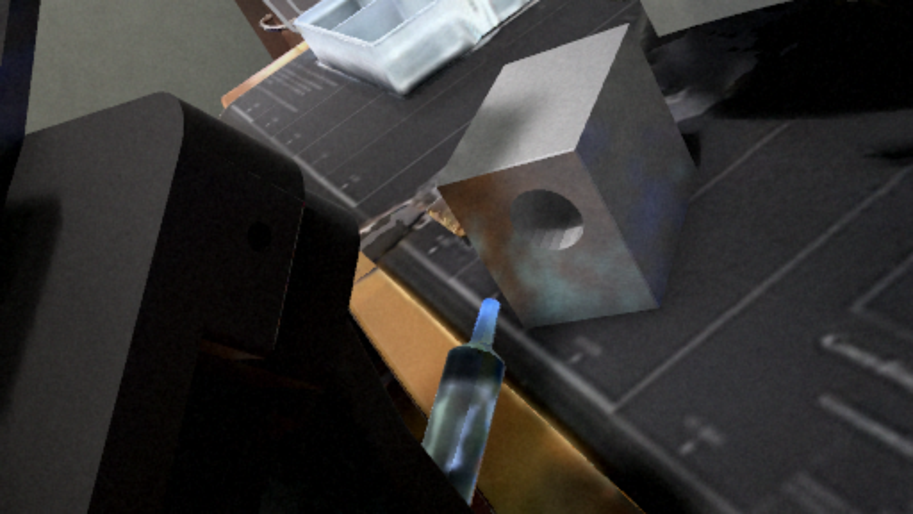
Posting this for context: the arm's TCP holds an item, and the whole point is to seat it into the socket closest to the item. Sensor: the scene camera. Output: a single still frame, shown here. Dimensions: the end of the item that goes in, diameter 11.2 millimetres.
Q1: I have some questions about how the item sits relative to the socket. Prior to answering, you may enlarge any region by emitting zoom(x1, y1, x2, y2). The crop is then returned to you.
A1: zoom(320, 64, 770, 514)
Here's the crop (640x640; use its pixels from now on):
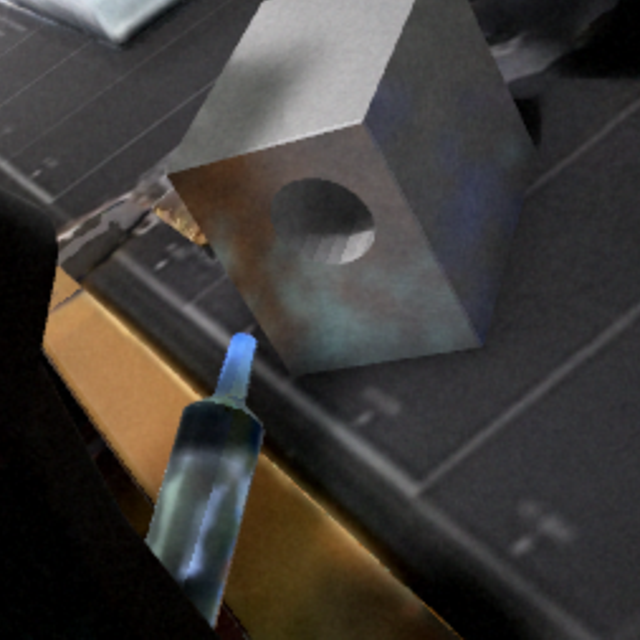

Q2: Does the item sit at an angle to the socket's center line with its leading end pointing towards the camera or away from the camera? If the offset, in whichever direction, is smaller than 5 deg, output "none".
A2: towards

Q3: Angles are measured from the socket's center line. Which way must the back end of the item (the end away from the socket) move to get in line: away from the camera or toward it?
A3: Toward it

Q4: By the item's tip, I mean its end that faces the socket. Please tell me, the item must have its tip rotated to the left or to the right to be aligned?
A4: To the right.

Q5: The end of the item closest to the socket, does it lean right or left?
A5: It leans left.

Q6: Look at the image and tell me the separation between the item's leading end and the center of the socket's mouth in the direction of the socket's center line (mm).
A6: 17.8

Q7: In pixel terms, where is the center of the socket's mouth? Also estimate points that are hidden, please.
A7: [322, 222]

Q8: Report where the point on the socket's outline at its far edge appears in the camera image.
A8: [305, 257]

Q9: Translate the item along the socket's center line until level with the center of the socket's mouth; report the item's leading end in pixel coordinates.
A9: [283, 254]

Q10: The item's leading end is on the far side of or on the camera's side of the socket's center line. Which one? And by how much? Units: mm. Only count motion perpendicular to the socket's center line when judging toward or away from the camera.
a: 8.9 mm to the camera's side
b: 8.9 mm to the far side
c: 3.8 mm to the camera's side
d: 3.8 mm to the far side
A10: b

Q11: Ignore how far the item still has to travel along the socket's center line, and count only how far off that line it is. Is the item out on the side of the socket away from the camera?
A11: Yes

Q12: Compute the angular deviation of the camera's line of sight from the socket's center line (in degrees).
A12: 42.5

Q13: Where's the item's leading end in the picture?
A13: [245, 337]

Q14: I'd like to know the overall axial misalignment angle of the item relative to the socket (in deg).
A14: 21.0
